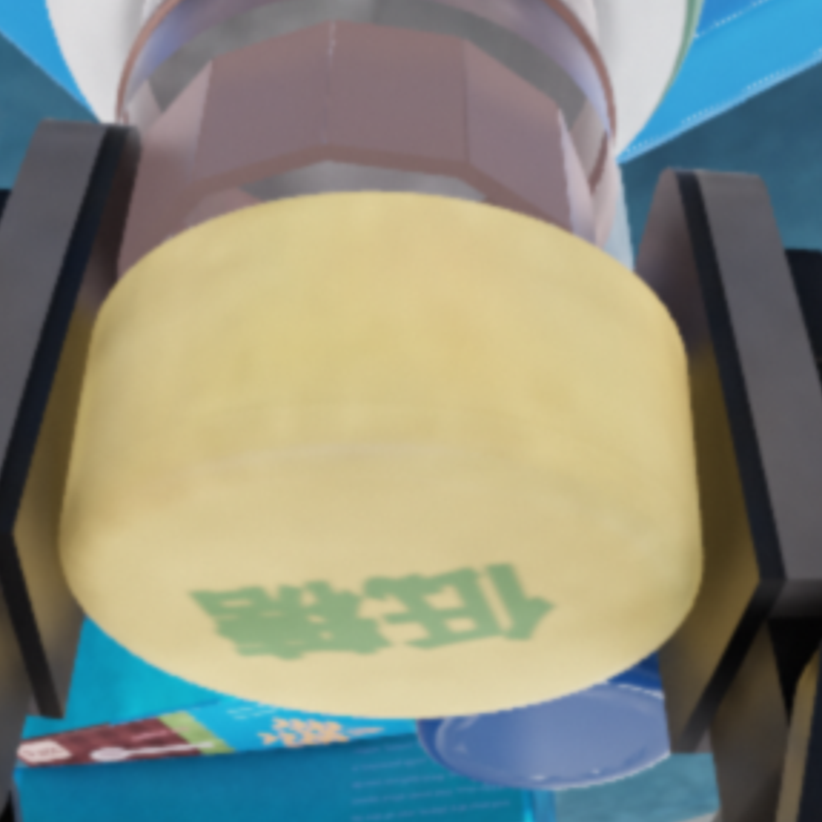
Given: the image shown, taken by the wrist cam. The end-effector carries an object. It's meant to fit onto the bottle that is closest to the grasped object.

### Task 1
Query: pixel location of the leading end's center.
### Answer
(387, 388)

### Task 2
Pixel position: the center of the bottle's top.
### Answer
(357, 333)

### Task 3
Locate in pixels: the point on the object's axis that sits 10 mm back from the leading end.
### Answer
(382, 517)

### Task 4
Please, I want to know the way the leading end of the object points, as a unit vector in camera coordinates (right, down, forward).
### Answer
[-0.01, -0.80, 0.59]

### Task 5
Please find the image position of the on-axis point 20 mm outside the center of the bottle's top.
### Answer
(349, 576)

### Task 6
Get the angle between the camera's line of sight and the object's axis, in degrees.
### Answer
56

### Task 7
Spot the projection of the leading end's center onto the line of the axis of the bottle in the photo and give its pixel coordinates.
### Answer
(355, 384)

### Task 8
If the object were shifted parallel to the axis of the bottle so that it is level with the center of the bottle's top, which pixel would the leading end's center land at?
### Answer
(388, 337)

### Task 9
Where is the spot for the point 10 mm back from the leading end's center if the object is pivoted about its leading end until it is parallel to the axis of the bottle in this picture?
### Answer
(385, 508)

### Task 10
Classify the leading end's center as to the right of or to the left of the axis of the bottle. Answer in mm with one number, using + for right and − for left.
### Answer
2

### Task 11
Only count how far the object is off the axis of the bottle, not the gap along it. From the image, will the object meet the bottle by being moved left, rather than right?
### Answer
Yes

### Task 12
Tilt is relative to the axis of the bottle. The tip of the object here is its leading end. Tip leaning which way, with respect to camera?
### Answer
Toward the camera.

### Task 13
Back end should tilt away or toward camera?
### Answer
toward

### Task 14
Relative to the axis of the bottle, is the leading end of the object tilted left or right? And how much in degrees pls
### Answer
1° right
